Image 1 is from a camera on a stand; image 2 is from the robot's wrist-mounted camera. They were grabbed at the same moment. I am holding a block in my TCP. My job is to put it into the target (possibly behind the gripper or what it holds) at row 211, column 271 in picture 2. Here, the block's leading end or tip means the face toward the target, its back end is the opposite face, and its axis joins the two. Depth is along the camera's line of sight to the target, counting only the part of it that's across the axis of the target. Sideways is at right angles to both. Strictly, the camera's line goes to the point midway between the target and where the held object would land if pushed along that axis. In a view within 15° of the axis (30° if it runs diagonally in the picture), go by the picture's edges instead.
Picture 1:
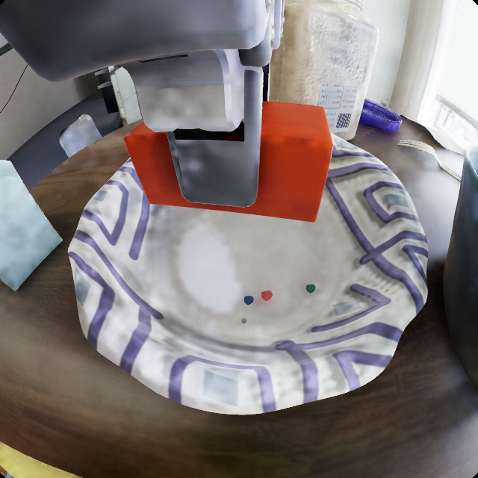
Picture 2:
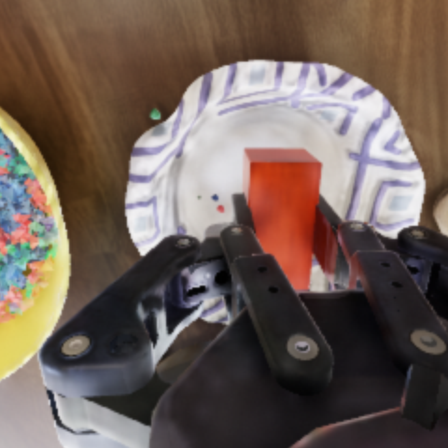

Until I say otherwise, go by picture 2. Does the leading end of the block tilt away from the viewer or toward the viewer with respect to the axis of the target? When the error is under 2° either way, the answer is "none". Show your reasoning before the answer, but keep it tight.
Leading end at (270, 206)
20 mm back along its center line: (278, 222)
If it were straight, that would be at (278, 224)
The difference has a component of 2.1 px toward the viewer
At about 1.99 px/mm, that's 2.1 / 1.99 = 1.1 mm
Its back end leans asin(1.1 / 20) = 3° that way, so its leading end points away from the viewer
Answer: Away

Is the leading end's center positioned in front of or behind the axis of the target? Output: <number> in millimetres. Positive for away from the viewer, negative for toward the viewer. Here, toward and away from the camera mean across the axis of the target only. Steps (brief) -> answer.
Picture 2: leading end at (270, 206), target at (271, 211)
Picture 1: leading end at (235, 185), target at (249, 195)
Let g be the gap along the axis, d the offset away from picture 2's camera, and s the offset to the right in picture 2
s ≈ 0.8 mm
In picture 2 it looks -2.5 mm out along the axis: 0.45 g + 0.89 d = -2.5
In picture 1 it looks 3.7 mm out along the axis: 0.76 g + 0.17 d + 0.63 s = 3.7
Solving: g = 5.4 mm, d = -5.6 mm
Answer: -5.6

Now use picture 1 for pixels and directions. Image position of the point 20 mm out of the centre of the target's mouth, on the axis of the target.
(251, 150)

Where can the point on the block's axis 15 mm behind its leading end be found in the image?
(231, 150)

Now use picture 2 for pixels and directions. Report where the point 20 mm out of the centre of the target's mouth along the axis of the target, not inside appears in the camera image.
(279, 229)

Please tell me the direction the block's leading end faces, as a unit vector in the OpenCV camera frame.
[-0.05, -0.31, 0.95]

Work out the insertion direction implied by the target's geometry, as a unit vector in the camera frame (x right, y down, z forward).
[-0.06, -0.36, 0.93]

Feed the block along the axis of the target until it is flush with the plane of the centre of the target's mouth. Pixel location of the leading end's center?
(268, 202)

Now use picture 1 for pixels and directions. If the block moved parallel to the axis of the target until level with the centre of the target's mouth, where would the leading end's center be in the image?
(235, 196)
